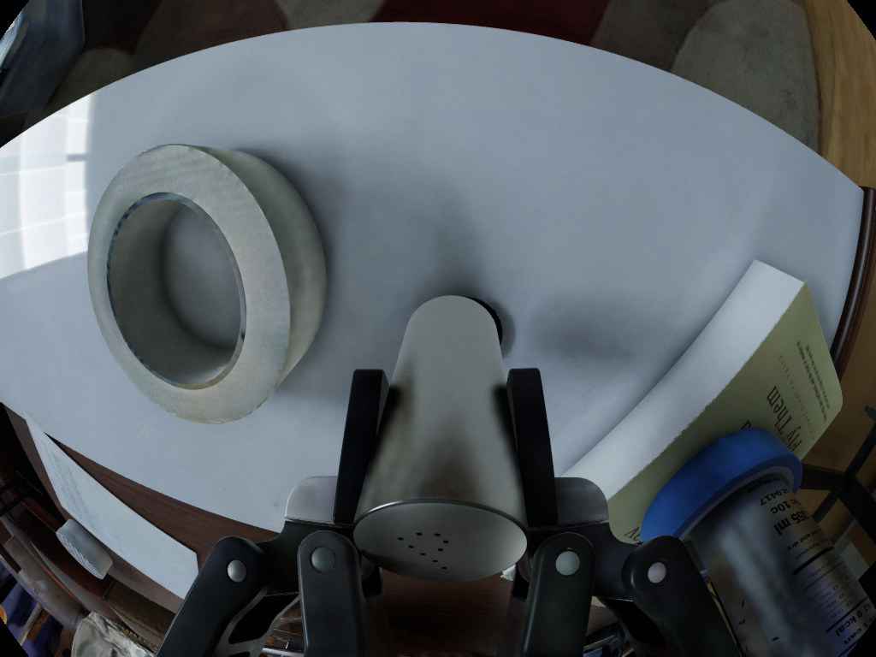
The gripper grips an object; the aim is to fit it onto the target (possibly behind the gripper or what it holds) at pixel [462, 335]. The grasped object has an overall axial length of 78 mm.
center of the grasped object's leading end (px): [451, 338]
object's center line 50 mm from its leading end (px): [446, 443]
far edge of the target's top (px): [463, 370]
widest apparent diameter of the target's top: 80 px
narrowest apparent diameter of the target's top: 74 px
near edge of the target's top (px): [462, 296]
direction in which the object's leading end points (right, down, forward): [0.06, -0.46, 0.89]
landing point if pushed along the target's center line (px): [452, 316]
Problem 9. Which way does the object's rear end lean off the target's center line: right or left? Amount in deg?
left, 1°
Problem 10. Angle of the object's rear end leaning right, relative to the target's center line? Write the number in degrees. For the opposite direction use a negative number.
-1
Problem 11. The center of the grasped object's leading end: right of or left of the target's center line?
left
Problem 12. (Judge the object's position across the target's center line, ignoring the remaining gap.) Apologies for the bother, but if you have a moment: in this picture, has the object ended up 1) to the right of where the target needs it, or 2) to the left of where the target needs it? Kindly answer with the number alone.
2
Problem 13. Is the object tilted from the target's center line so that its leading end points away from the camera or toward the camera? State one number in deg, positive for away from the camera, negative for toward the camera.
-7
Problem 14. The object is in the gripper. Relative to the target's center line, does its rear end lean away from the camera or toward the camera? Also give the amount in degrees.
away, 7°
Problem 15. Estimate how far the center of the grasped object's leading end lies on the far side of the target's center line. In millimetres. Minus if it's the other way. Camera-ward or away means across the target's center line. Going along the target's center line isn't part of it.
-8
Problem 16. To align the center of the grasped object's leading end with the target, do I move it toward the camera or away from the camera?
away
